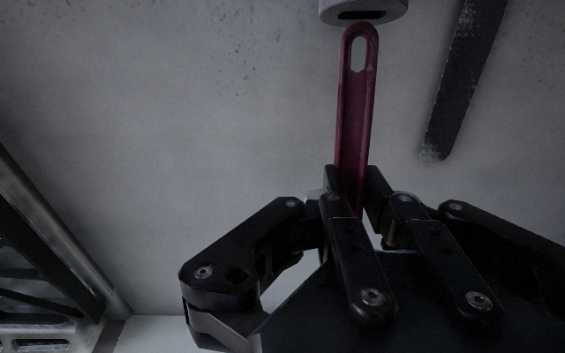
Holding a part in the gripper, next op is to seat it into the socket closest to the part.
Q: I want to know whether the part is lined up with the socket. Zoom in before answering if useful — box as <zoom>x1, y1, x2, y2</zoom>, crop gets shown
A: <zoom>270, 0, 430, 160</zoom>
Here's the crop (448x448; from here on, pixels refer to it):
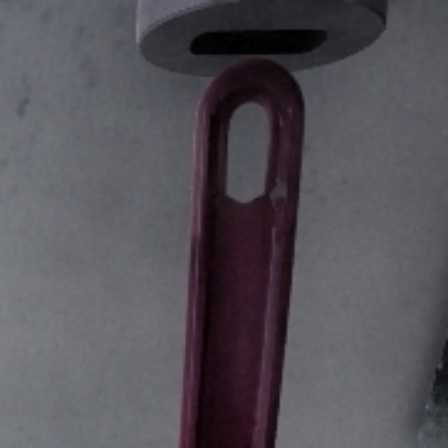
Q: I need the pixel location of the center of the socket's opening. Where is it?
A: [257, 42]
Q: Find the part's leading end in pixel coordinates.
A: [253, 60]
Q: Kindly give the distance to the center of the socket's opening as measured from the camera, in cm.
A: 17.3 cm
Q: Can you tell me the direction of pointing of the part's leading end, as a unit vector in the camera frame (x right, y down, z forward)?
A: [0.02, -0.98, -0.19]
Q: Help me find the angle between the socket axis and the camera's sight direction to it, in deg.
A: 73 deg
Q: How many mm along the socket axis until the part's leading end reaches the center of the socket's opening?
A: 2.3 mm
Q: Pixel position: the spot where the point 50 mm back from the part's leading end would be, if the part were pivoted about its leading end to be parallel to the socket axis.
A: [240, 340]
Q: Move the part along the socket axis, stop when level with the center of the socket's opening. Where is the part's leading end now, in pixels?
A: [254, 46]
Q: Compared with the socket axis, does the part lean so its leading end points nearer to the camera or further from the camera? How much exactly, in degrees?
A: Further, 1 deg
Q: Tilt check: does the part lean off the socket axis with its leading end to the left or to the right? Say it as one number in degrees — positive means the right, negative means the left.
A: 1
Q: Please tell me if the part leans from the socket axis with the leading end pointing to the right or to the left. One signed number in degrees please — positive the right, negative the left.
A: 1
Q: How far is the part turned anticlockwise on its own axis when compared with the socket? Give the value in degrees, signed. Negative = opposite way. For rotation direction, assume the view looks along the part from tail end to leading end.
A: 8
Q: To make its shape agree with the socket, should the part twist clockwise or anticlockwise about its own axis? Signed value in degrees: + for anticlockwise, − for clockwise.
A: -8
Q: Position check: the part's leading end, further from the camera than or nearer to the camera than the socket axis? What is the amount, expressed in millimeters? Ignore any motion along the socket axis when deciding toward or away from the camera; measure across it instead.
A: Further, 1.6 mm
